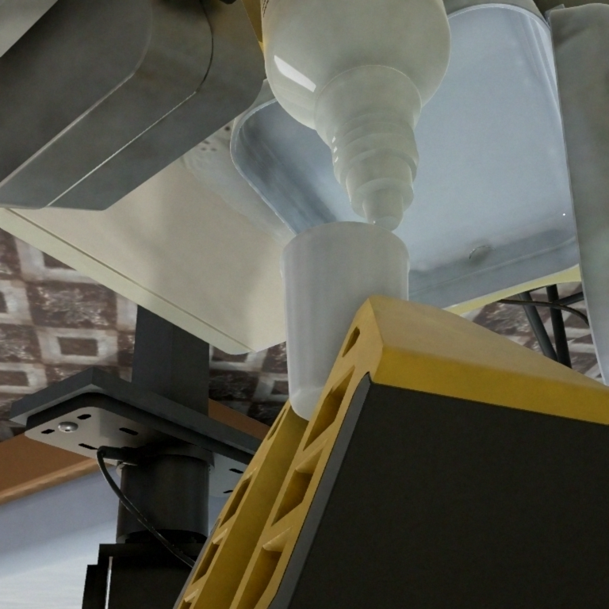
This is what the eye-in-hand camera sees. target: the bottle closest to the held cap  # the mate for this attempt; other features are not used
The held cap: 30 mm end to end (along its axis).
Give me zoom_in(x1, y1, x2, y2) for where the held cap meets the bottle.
zoom_in(240, 180, 430, 370)
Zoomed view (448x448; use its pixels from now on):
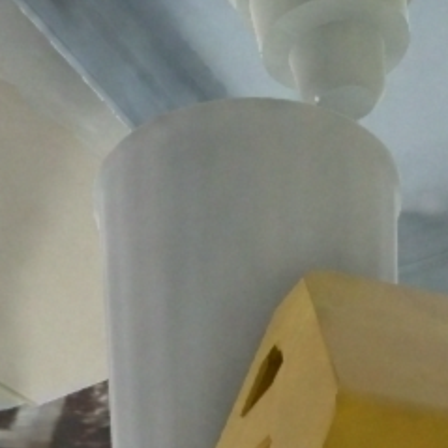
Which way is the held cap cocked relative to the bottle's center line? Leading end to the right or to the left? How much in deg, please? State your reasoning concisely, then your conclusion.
Leading end at (246, 189)
10 mm back along its center line: (249, 294)
If it were straight, that would be at (257, 293)
The difference has a component of 7.9 px to the left
At about 12.9 px/mm, that's 7.9 / 12.9 = 0.6 mm
Its rear end leans asin(0.6 / 10) = 3° that way, so its leading end points to the right
=> right, 3 degrees
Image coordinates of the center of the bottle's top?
(345, 104)
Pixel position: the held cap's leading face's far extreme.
(261, 271)
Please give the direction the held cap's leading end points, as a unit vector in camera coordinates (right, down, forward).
[0.00, -0.85, 0.53]
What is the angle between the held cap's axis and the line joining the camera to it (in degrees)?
55 degrees
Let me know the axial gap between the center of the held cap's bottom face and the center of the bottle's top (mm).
8.1 mm
